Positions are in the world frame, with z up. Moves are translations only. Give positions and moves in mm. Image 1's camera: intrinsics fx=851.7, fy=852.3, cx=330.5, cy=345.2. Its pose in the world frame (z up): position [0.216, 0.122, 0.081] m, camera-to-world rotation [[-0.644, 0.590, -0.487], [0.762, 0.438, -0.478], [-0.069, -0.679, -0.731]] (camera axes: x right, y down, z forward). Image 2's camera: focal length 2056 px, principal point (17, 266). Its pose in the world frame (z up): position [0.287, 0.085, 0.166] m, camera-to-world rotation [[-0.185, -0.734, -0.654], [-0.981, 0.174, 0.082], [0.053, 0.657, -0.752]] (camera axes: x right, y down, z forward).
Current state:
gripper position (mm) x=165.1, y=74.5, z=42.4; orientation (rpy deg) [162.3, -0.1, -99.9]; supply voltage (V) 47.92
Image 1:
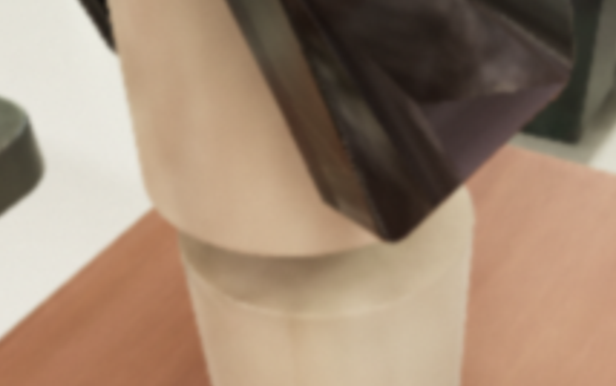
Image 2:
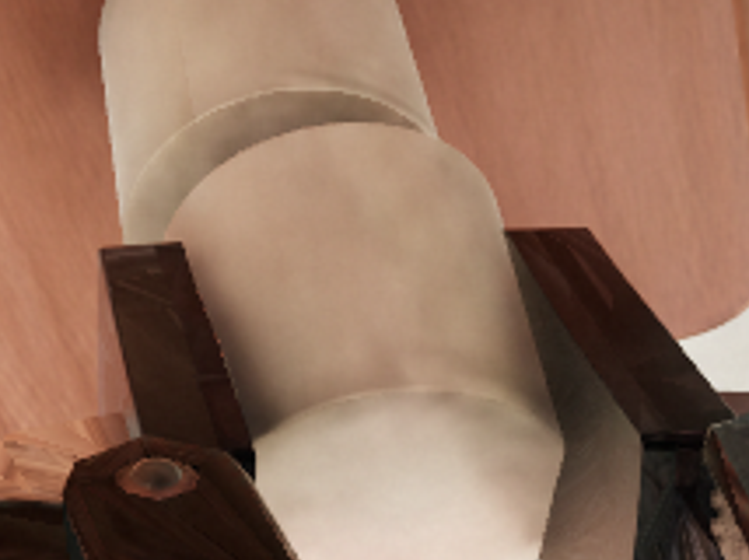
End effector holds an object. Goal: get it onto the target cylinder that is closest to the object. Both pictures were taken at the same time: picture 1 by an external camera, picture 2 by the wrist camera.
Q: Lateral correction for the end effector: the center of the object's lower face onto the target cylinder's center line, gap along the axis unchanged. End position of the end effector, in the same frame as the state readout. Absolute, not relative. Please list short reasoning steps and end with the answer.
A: Now at x=165.1, y=74.5, z=42.4
Move by x=-0.1, y=2.8, z=0.0
x: 165.1 - 0.1 = 165.0
y: 74.5 + 2.8 = 77.3
z: 42.4 + 0.0 = 42.4
So: x=165.0, y=77.3, z=42.4
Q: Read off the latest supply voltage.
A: 47.92 V
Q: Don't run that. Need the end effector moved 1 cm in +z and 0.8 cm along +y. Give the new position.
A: x=165.1, y=82.5, z=52.4
